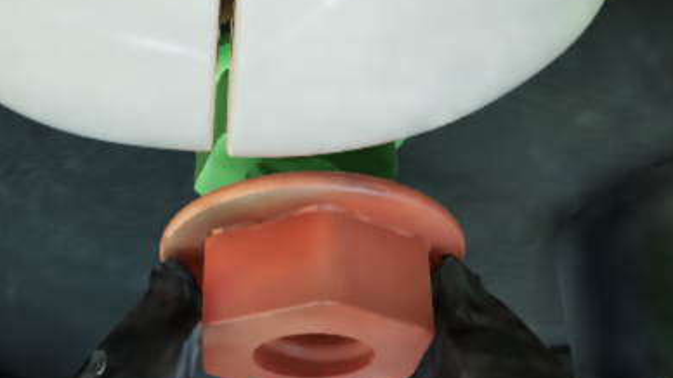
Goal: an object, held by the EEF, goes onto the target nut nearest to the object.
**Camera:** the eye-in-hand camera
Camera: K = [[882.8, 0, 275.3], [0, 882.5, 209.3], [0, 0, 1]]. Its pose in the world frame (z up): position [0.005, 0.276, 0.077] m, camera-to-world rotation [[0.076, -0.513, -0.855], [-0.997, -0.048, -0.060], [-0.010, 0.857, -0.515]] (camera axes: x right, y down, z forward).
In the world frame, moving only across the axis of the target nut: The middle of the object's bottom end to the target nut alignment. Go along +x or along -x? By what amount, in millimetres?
7.9 mm -x
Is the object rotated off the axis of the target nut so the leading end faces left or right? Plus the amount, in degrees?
0°
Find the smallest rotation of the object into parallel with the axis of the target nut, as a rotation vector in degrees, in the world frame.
[0, 1, 0]
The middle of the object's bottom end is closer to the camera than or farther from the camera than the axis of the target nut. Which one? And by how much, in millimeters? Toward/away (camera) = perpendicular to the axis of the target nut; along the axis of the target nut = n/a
7.8 mm closer
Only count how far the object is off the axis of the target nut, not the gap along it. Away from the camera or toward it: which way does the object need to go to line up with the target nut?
away
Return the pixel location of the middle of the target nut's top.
[293, 184]
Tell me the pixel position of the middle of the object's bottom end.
[311, 248]
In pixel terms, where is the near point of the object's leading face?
[312, 166]
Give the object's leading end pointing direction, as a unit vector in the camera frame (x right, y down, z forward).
[0.00, -0.86, 0.51]
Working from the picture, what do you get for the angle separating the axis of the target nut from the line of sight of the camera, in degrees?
57
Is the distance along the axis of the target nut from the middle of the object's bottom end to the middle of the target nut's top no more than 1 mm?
No
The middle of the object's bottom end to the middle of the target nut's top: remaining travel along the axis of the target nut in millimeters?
13.7 mm
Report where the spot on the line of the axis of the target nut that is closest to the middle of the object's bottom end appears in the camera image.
[294, 278]
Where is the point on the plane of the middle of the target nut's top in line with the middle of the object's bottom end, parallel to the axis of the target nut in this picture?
[310, 150]
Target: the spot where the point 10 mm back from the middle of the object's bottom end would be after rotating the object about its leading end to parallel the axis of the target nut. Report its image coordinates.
[312, 329]
